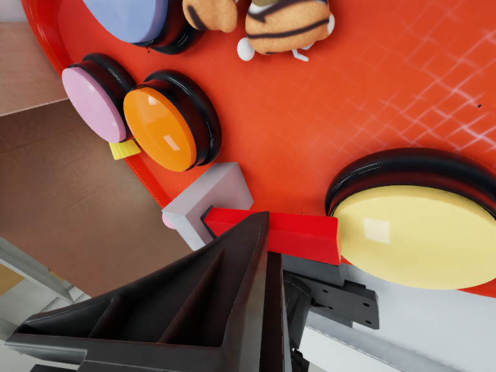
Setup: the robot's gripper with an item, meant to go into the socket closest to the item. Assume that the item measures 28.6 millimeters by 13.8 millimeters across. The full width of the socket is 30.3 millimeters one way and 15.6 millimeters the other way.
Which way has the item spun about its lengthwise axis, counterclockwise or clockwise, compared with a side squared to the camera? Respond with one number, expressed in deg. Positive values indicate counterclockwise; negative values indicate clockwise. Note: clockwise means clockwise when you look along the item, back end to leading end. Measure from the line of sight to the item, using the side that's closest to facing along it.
-31
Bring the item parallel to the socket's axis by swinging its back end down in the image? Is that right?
yes
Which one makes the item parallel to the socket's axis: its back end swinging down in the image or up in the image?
down
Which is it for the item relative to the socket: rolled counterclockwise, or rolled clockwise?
counterclockwise
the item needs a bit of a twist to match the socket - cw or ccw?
cw
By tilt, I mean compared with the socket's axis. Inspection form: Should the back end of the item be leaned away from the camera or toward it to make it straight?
The back end should be leaned 2° toward the camera.
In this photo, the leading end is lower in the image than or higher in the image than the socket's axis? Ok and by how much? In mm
0.3 mm higher
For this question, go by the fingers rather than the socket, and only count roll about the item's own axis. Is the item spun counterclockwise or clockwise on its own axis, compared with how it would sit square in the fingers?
counterclockwise
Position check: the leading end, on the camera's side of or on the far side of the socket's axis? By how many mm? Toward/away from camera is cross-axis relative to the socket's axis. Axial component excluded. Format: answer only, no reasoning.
0.7 mm to the far side
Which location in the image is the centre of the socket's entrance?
(214, 224)
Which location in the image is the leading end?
(216, 224)
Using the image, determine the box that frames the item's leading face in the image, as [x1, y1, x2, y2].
[202, 206, 227, 241]
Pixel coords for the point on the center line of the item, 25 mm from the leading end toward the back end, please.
(241, 228)
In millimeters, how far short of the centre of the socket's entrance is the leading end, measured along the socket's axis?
1.6 mm
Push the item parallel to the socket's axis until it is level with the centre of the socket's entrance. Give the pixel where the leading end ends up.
(214, 224)
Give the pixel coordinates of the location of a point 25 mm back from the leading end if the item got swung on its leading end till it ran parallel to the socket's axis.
(240, 229)
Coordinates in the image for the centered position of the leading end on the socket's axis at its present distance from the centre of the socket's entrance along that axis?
(215, 224)
